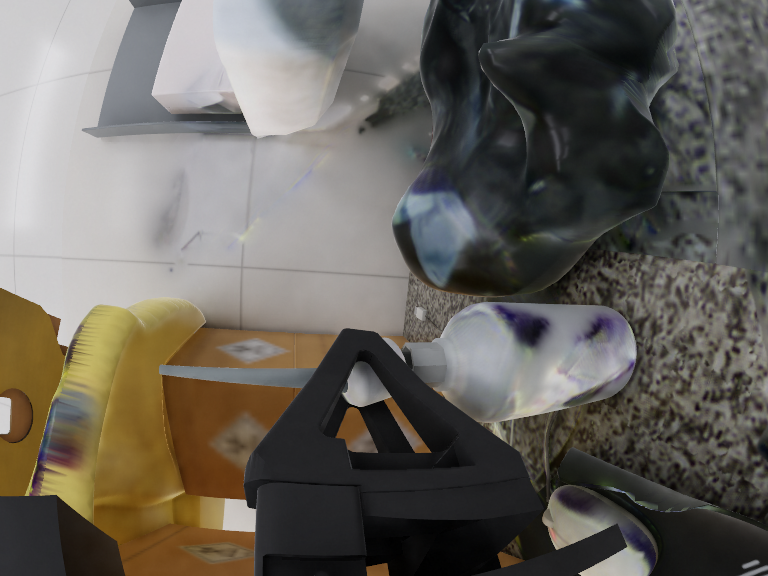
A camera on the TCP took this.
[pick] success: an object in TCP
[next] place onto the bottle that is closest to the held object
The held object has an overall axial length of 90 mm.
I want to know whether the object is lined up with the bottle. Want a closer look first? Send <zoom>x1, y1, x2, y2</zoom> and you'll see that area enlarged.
<zoom>230, 280, 440, 490</zoom>
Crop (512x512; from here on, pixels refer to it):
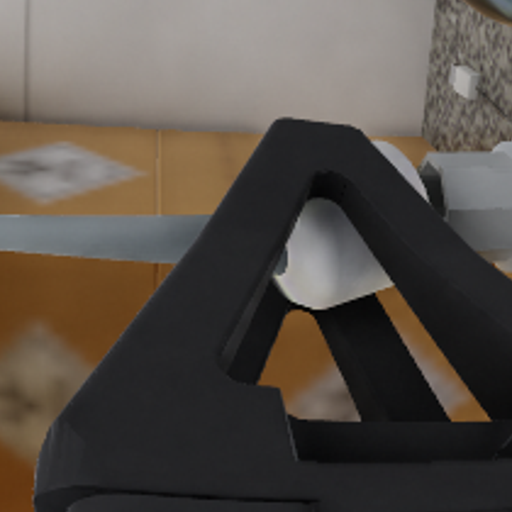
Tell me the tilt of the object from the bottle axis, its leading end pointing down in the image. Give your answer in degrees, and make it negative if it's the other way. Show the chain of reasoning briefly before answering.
Leading end at (388, 210)
50 mm back along its center line: (110, 284)
If it were straight, that would be at (93, 205)
The difference has a component of 73.6 px down in the image
At about 6.4 px/mm, that's 73.6 / 6.4 = 11.5 mm
Its rear end leans asin(11.5 / 50) = 13° that way, so its leading end points up in the image
=> -13
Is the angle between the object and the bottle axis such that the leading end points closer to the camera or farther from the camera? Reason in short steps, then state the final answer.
If it were straight, the object would be seen about 74° from end-on
It's seen about 57° from end-on
Its rear end leans 74 - 57 = 17° closer to the camera, so its leading end points farther from the camera
=> farther
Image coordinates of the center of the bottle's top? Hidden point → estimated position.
(428, 209)
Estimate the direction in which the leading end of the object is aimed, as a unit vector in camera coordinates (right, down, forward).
[0.82, -0.11, 0.57]
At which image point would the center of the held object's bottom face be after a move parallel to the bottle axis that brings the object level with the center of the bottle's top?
(429, 210)
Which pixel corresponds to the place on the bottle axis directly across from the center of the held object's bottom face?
(388, 210)
